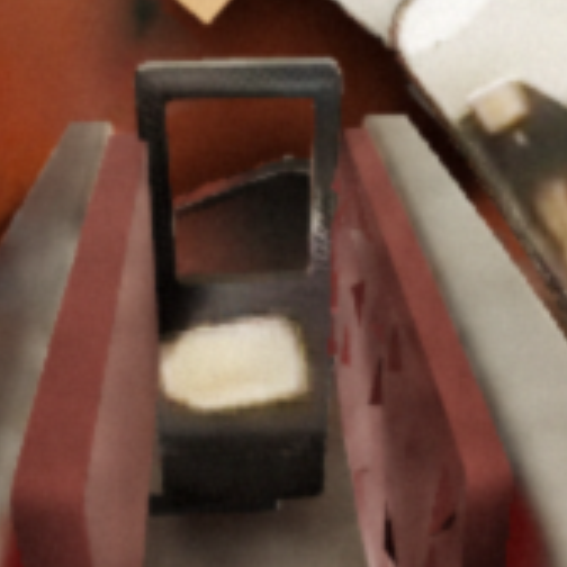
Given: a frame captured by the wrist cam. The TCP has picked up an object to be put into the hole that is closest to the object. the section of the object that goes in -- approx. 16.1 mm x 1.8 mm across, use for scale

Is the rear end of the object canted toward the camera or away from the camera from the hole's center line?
Toward
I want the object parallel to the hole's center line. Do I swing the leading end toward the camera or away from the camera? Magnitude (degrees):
Toward, 3.6°
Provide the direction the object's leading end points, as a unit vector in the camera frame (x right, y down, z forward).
[0.05, 0.88, 0.47]
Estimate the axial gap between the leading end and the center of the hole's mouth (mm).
1.1 mm
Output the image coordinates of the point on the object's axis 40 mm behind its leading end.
(234, 119)
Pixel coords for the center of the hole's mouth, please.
(192, 503)
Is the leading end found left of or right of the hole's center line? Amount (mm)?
Right, 5.2 mm
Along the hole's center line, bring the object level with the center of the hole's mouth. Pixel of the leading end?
(243, 507)
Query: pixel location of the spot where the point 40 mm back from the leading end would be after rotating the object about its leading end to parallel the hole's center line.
(240, 109)
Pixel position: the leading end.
(243, 499)
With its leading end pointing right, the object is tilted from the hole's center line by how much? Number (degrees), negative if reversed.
0.8
